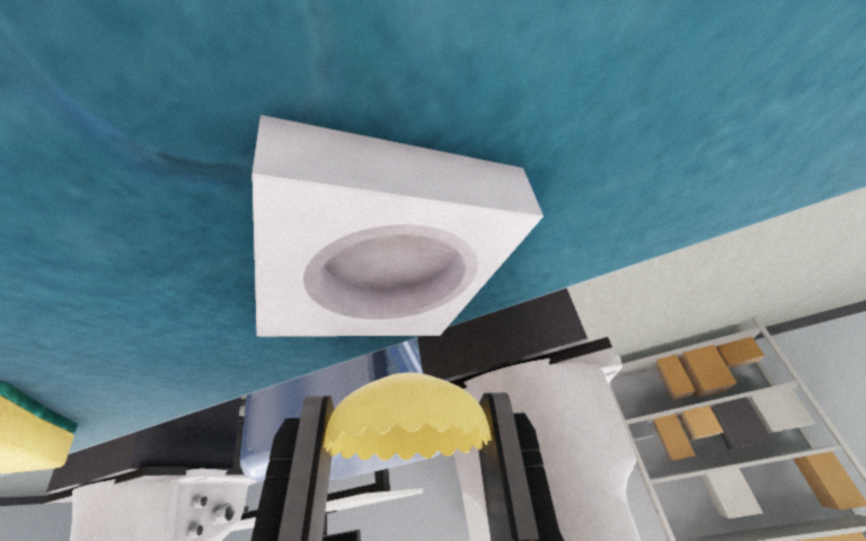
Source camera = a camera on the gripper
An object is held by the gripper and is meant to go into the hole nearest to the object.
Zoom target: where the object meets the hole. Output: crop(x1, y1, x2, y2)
crop(240, 170, 590, 520)
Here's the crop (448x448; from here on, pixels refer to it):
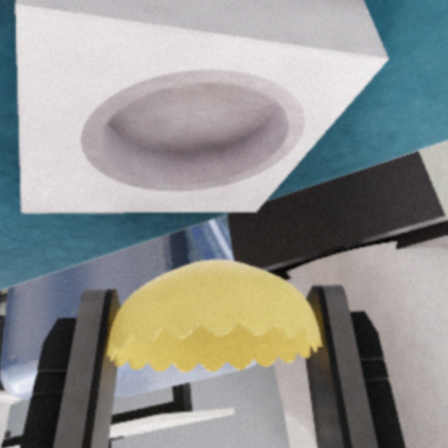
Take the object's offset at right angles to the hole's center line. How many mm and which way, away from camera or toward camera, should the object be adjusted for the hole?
12 mm toward the camera.
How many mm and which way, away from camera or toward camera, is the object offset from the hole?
12 mm away from the camera.
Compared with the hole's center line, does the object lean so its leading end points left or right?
right
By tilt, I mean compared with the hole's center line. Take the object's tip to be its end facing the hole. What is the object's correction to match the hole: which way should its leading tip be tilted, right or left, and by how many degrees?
Left, 5.7 degrees
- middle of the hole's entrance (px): (197, 141)
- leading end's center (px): (213, 270)
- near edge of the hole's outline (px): (190, 83)
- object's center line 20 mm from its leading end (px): (215, 357)
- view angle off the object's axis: 72.5°
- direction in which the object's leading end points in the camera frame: [-0.06, -0.83, 0.56]
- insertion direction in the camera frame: [-0.16, -0.83, 0.53]
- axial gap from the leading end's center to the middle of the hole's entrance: 30 mm
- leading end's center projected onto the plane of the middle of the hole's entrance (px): (200, 164)
